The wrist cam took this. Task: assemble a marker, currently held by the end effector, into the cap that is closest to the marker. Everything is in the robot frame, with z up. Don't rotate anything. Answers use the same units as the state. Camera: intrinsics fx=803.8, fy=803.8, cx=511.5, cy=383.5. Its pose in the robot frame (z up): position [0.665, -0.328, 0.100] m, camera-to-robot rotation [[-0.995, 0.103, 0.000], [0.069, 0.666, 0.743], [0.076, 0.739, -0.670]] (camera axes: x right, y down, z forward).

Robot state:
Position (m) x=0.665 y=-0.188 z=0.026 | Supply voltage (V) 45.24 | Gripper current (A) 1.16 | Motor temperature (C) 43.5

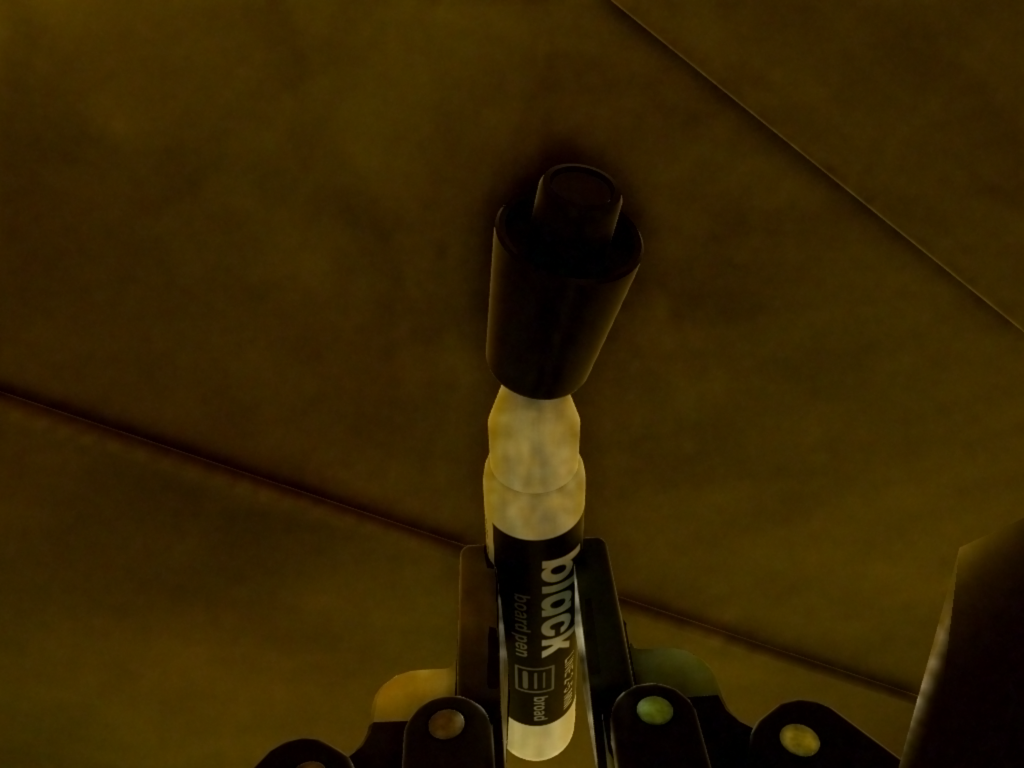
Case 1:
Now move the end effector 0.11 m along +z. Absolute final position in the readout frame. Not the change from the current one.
x=0.665 y=-0.188 z=0.136
